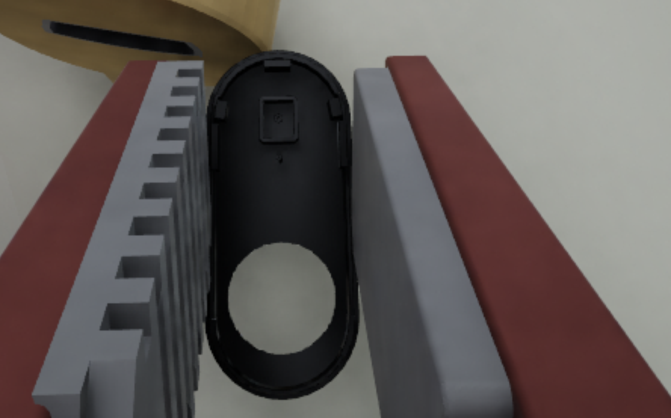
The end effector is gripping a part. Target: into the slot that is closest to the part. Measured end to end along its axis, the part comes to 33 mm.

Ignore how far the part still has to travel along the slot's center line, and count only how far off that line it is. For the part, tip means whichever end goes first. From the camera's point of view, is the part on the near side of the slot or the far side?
The near side.
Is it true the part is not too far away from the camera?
Yes
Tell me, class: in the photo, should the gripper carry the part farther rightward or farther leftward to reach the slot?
It should carry it farther leftward.
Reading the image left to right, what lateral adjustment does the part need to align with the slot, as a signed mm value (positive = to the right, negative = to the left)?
-16 mm
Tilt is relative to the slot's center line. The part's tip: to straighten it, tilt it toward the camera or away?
Away, by 1.5°.
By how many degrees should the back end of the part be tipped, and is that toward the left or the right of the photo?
10.7°, toward the left.
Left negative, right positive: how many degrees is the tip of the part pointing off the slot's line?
-10.7°
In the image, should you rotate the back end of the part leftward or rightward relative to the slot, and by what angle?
Leftward, 10.7°
